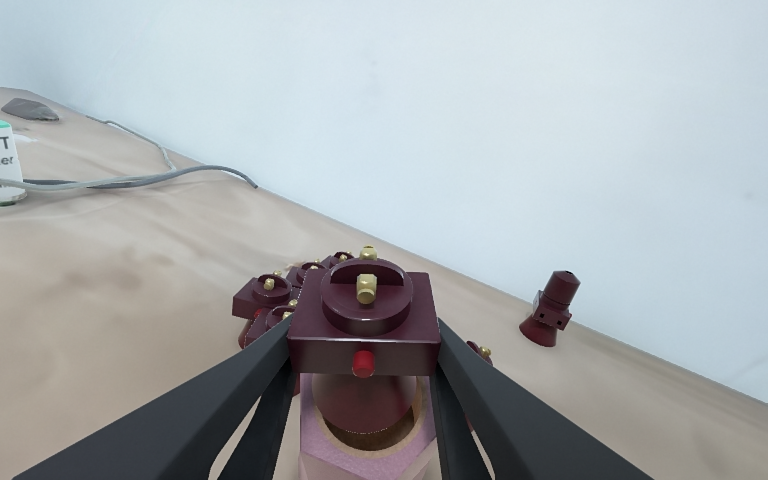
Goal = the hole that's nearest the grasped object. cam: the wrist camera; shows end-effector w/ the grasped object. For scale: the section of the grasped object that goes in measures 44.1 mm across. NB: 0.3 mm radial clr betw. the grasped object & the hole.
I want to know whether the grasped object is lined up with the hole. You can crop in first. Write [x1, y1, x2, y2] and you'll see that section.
[220, 200, 500, 480]
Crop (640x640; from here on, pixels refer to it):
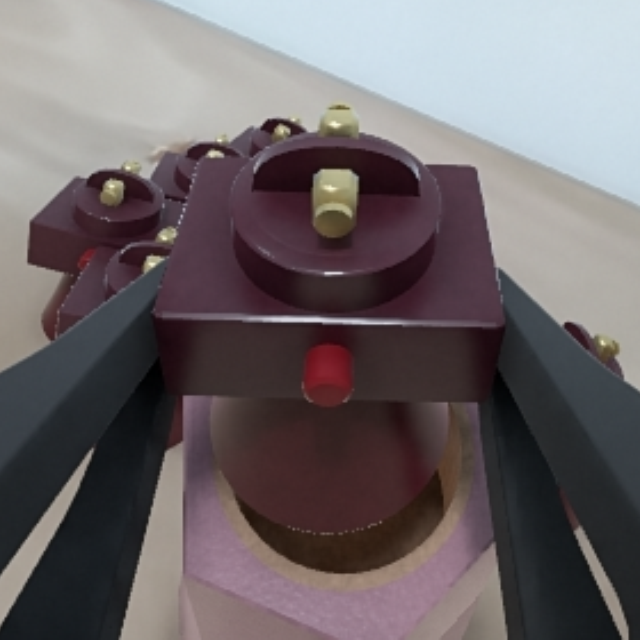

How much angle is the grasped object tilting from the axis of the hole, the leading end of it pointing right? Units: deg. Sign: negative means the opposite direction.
+1.4

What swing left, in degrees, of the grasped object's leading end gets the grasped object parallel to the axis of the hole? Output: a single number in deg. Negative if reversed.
+1.4

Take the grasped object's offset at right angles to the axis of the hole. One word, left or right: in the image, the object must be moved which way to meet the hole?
right

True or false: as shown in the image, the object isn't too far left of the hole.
False

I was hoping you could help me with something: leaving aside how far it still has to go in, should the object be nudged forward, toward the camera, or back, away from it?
forward

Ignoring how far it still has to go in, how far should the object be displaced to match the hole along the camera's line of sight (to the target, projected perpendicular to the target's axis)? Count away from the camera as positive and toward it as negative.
-1.9 mm

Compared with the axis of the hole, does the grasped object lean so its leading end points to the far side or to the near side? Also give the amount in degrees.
near side, 5.0°
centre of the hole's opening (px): (345, 439)
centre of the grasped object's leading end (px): (330, 408)
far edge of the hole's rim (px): (352, 334)
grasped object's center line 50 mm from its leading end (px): (335, 215)
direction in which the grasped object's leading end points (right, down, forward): [-0.05, 0.82, 0.57]
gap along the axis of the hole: 7.6 mm
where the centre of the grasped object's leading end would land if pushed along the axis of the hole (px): (329, 427)
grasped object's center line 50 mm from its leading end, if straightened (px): (341, 238)
